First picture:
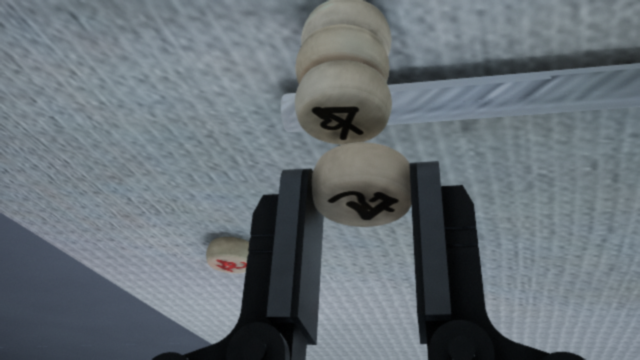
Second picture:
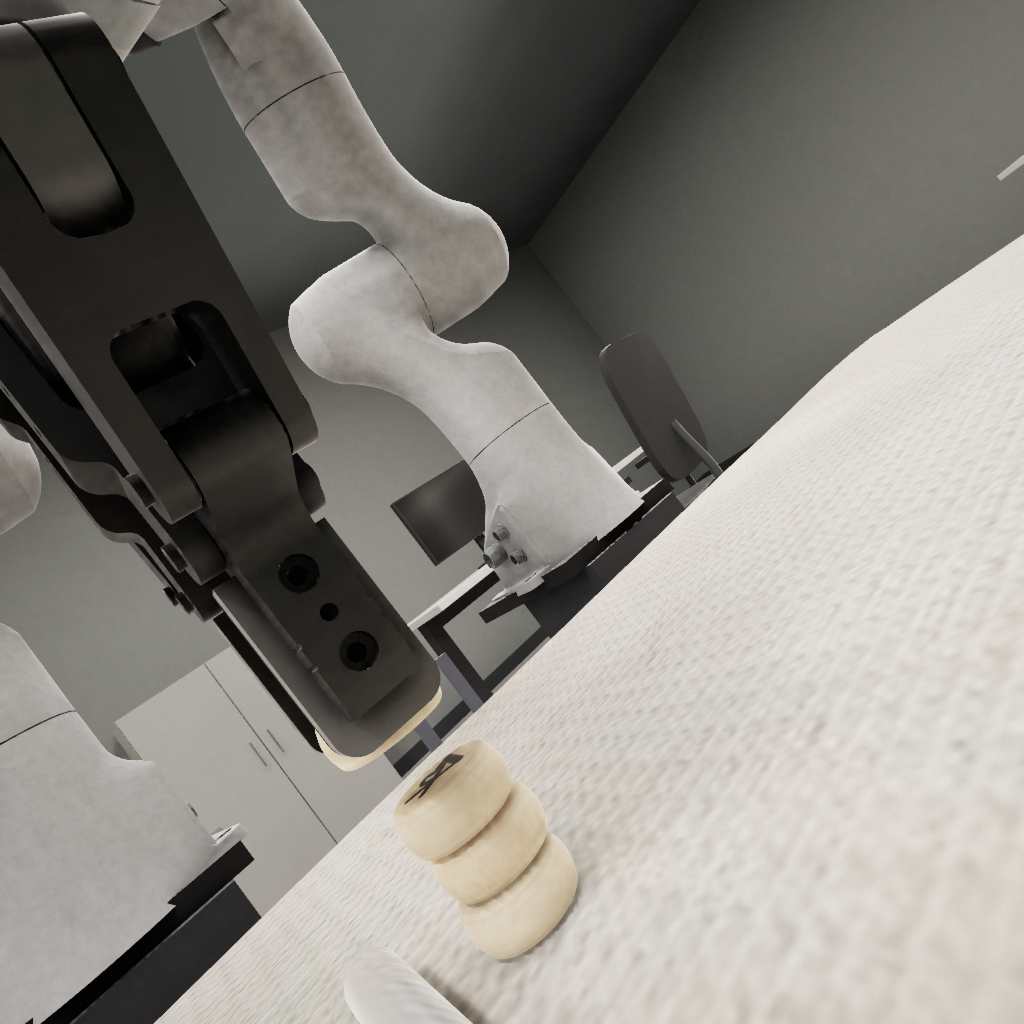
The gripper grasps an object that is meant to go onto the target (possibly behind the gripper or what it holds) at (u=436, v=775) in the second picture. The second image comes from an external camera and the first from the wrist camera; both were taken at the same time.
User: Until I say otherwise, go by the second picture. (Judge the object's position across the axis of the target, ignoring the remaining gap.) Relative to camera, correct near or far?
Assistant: Far
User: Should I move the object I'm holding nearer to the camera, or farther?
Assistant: I should move it farther.
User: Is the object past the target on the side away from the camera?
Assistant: No
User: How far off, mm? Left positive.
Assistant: 1.4 mm
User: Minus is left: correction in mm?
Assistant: 1.4 mm
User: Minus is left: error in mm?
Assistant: -1.4 mm
